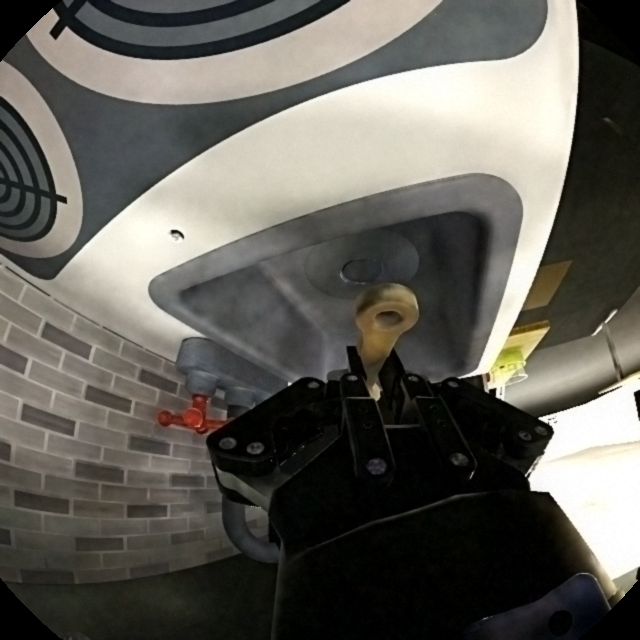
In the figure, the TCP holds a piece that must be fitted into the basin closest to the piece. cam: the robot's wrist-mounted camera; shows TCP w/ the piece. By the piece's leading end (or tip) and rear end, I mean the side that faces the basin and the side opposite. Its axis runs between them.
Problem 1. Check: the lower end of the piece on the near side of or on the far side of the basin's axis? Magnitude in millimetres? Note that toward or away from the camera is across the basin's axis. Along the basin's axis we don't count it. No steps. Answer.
10.2 mm to the near side

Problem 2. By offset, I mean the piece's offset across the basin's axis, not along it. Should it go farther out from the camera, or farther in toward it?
Farther out from the camera, 10.2 mm.

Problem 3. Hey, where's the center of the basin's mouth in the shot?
(366, 350)

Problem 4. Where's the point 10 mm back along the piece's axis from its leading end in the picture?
(368, 378)

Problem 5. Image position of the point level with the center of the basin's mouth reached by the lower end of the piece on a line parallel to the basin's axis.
(366, 344)

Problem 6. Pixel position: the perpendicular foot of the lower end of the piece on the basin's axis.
(367, 369)

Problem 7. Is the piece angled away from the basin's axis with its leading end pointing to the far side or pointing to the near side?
far side

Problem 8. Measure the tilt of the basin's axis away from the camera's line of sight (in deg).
68.6

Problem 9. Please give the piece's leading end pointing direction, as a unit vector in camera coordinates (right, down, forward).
[0.02, -0.81, 0.58]

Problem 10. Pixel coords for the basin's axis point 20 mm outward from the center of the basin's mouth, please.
(368, 376)

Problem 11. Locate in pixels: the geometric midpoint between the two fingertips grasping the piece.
(368, 361)

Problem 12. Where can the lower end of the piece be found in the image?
(367, 364)

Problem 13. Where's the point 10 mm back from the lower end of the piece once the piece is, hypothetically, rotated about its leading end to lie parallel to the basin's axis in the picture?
(368, 379)

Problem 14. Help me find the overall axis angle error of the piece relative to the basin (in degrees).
7.6
